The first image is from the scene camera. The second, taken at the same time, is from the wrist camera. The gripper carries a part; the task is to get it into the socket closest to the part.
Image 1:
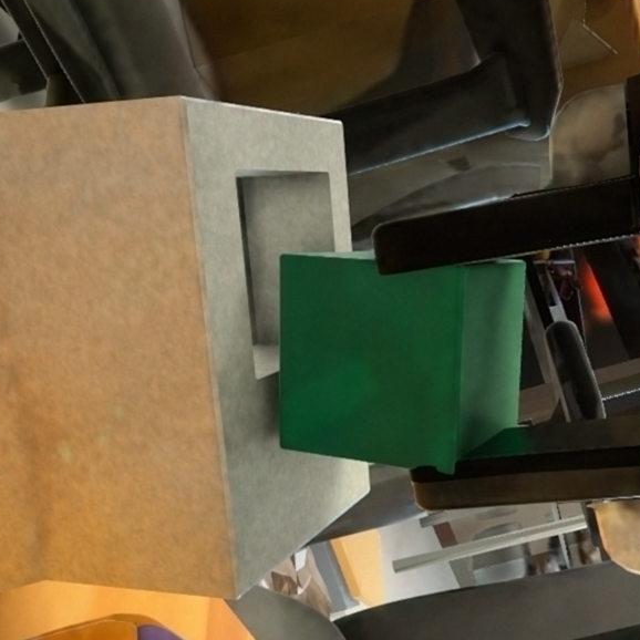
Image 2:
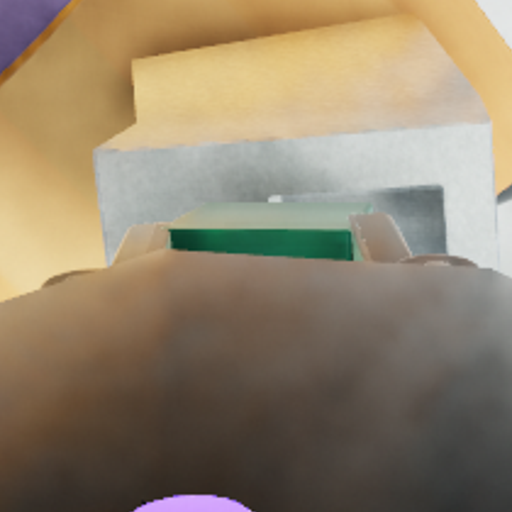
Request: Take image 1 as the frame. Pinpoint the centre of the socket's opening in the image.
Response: (295, 267)
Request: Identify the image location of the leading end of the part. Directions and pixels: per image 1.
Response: (326, 342)
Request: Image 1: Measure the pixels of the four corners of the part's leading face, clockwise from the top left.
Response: (277, 252), (369, 250), (366, 414), (277, 449)
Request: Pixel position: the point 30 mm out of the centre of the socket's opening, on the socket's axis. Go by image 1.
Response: (470, 264)
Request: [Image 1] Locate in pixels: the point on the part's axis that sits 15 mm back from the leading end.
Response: (409, 350)
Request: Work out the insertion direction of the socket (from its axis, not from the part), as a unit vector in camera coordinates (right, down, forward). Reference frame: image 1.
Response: [-0.96, -0.02, 0.29]
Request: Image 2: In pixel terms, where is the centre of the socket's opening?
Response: (362, 273)
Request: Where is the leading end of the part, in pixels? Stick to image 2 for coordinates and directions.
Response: (290, 283)
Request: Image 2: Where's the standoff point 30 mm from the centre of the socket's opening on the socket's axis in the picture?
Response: (353, 326)
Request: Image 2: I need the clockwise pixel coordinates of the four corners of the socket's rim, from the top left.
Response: (267, 196), (443, 183), (454, 348), (284, 358)
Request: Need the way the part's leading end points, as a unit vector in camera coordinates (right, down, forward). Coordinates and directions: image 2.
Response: [0.17, -0.07, 0.98]
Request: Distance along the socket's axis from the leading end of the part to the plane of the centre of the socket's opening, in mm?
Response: 5 mm
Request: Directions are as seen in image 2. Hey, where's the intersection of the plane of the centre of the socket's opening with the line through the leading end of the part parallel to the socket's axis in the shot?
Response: (293, 276)
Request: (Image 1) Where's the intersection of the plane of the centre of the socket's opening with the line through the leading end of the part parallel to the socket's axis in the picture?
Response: (301, 342)
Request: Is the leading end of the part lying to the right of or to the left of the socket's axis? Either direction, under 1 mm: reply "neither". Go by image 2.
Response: left
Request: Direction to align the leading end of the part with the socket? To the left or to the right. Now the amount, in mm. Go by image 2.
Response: 12 mm right
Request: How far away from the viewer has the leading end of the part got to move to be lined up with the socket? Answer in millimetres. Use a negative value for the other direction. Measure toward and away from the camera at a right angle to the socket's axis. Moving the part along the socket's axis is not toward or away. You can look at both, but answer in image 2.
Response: -4
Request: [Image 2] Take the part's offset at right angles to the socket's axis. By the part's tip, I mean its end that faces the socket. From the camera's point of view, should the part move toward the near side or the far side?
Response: Toward the near side.
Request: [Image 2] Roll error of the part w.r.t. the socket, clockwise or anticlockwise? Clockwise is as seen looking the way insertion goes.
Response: clockwise
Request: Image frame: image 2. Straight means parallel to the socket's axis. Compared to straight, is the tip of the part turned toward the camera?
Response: No
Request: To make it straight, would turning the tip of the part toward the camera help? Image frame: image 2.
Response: Yes
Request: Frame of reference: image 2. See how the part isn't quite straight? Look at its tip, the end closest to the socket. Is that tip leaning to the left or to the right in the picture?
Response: Right
